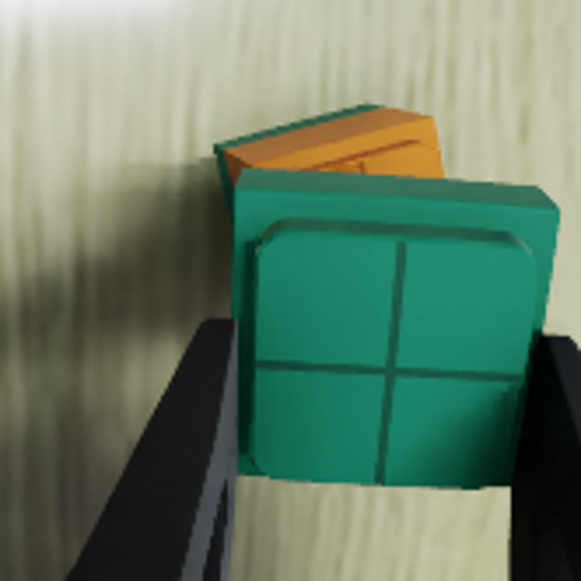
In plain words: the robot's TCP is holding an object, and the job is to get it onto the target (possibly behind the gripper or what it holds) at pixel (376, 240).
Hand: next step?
Swing the object's tail end 18.9 degrees right and 3.7 degrees toward the top of the picture, pivoting on its leading end. Roll it 14.7 degrees counterclockwise, as seen from its tail end. Shift the object 16.0 mm right and 1.6 mm toward the bottom of the picture. Then slide it straight on.

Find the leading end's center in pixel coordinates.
[382, 315]

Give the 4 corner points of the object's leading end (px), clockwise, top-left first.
[241, 167], [540, 186], [501, 446], [236, 433]

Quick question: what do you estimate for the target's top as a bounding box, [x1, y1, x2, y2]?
[278, 138, 462, 342]

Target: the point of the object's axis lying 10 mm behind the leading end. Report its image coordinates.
[388, 352]

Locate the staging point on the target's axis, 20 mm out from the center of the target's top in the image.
[431, 272]

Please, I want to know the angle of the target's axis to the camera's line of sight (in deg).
26.0

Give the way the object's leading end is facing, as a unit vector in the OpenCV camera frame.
[0.06, -0.44, 0.90]

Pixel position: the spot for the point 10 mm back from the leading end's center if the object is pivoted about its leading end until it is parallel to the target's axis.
[420, 345]

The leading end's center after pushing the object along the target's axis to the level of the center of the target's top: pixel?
[278, 235]

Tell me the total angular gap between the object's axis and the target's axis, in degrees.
19.3
